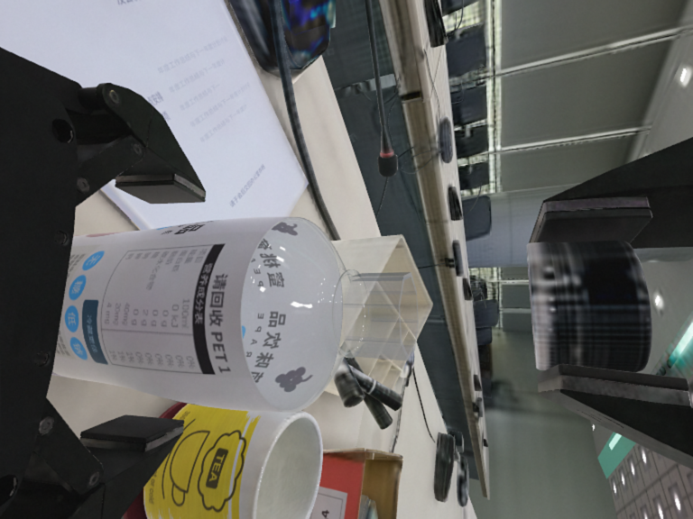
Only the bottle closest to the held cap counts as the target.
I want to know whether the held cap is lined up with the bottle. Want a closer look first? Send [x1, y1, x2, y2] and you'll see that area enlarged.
[283, 109, 693, 519]
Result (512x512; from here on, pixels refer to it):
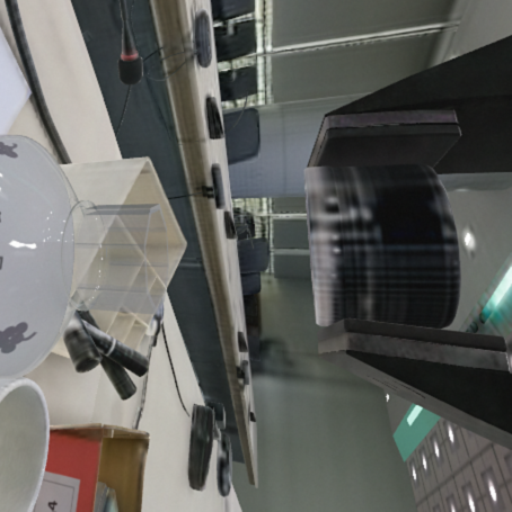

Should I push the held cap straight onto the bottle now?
Not yet. Swing the held cap's rear end 4.6° away from the camera, pivoting on its leading end. Shift the held cap 3.3 mm down in the image and 2.2 mm away from the camera. Then slide it straight on.
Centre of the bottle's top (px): (157, 256)
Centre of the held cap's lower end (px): (309, 244)
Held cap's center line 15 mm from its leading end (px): (400, 244)
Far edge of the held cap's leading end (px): (309, 245)
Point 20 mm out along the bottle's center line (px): (248, 259)
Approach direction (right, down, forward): [-0.92, 0.04, 0.39]
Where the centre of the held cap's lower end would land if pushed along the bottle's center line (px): (155, 242)
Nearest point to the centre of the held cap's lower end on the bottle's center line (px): (309, 260)
